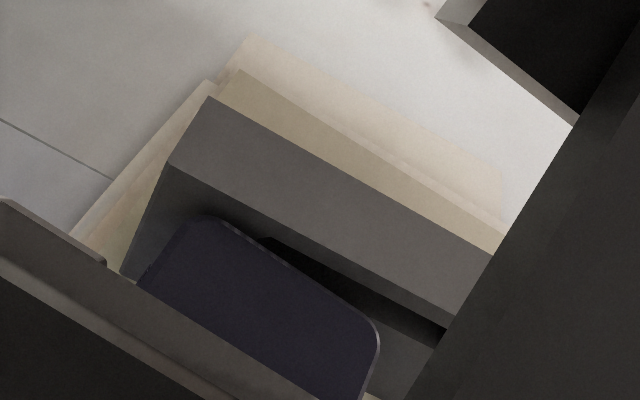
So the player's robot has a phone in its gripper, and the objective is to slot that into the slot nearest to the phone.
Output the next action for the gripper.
Tilt the phone's back end 9° right and 9° to the near side, pivoting on its leading end. Twist it 3° counterclockwise, as seen from its back end. Move the phone 21.8 mm right and 8.4 mm to the far side. Then push it straight in.
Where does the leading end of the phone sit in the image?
[292, 269]
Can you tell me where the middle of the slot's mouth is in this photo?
[359, 297]
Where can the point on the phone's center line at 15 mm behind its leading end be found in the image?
[270, 311]
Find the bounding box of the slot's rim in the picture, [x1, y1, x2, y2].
[246, 232, 468, 354]
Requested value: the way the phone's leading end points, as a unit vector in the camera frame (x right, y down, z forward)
[0.40, -0.74, 0.53]
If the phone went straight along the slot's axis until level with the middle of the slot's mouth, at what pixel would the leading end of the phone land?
[295, 262]
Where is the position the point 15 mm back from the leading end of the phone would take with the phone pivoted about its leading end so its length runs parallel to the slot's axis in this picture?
[278, 311]
